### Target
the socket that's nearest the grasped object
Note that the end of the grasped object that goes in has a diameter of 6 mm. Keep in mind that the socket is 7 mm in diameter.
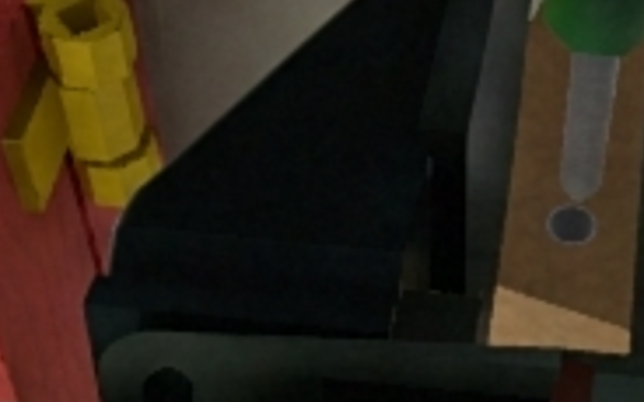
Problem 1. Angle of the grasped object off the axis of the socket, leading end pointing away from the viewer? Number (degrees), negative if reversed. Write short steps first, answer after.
Leading end at [578, 192]
30 mm back along its center line: [592, 86]
If it were straight, that would be at [596, 54]
The difference has a component of 29.8 px toward the viewer
At about 5.62 px/mm, that's 29.8 / 5.62 = 5.3 mm
Its back end leans asin(5.3 / 30) = 10° that way, so its leading end points away from the viewer
So: +10

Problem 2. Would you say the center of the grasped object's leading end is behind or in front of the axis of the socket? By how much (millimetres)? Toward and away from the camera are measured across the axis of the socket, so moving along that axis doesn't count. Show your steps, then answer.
Leading end at [578, 192], socket at [571, 224]
Gap along the axis ≈ 16.9 mm
Pushed straight in, it lands at [570, 259]
Its miss has a component of 34.3 px toward the viewer
Scale that way ≈ 5.16 px/mm
Offset = 34.3 / 5.16 = 6.6 mm
So: 6.6 mm in front
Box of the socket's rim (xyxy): [549, 206, 593, 242]
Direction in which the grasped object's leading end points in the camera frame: [-0.04, 0.48, 0.87]
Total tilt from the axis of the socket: 10°
